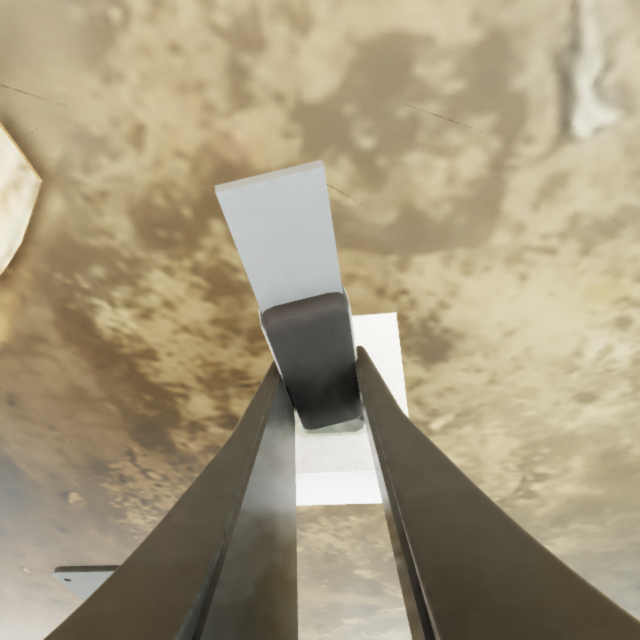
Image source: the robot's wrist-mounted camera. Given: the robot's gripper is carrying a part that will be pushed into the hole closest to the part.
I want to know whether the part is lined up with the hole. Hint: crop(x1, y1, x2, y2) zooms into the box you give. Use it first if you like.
crop(190, 240, 420, 470)
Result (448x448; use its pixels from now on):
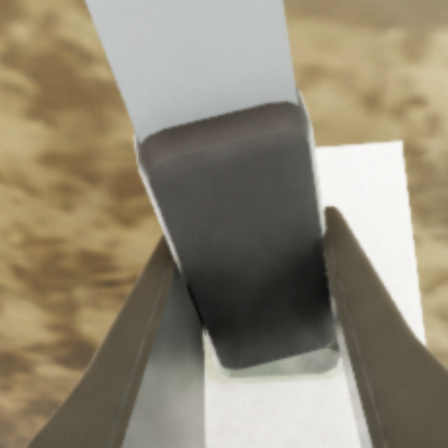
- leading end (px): x=275, y=336
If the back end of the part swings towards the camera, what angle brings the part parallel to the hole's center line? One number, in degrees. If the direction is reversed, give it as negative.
0
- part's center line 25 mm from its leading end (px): x=254, y=255
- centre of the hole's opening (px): x=276, y=341
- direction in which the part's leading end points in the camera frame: [0.14, 0.61, 0.78]
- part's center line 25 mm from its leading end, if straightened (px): x=253, y=254
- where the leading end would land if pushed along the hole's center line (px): x=277, y=344
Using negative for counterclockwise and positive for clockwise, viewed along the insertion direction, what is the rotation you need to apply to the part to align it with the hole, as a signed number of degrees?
+12°
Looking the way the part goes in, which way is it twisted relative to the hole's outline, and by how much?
Counterclockwise, 12°
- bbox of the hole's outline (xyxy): [212, 305, 341, 378]
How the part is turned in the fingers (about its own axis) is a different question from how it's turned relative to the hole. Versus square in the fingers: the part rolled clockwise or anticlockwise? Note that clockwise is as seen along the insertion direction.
anticlockwise
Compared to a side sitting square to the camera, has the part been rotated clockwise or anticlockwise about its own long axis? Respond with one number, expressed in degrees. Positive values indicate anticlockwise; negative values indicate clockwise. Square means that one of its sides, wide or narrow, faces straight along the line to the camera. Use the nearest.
-1
